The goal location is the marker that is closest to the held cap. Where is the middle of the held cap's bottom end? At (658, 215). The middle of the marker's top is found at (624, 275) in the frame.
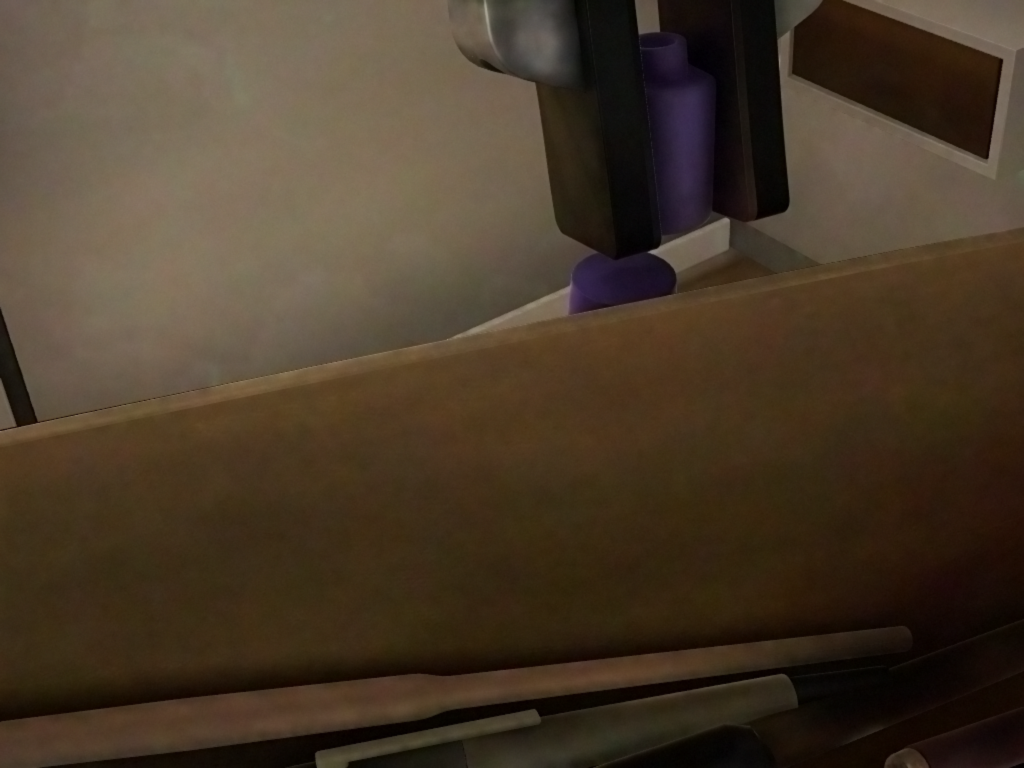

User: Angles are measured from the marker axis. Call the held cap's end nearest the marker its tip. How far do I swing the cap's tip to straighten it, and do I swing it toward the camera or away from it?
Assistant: 7°, away from the camera

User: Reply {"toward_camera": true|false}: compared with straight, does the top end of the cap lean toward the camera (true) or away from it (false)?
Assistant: {"toward_camera": false}

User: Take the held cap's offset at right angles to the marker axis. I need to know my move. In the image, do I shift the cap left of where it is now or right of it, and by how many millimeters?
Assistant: Left of it, 5 mm

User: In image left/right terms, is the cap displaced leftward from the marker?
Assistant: No

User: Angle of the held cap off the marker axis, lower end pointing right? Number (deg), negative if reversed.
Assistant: 5

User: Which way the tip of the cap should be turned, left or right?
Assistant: It should be turned to the left.

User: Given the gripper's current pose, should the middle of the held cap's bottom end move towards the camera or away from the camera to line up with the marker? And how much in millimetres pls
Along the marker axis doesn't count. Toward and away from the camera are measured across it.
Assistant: towards, 5 mm

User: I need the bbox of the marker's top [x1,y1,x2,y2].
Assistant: [571, 247, 677, 305]

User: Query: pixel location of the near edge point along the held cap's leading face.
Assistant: (657, 238)

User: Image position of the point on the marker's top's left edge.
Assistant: (570, 273)

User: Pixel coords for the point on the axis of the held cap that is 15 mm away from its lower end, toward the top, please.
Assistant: (654, 117)

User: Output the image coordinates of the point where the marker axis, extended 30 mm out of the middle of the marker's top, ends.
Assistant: (631, 88)

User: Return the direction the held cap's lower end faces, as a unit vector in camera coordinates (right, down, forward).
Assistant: [0.09, 0.86, 0.50]

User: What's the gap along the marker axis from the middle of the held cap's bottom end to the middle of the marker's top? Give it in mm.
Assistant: 7 mm

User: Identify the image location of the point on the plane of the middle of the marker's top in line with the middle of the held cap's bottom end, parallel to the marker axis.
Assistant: (656, 258)
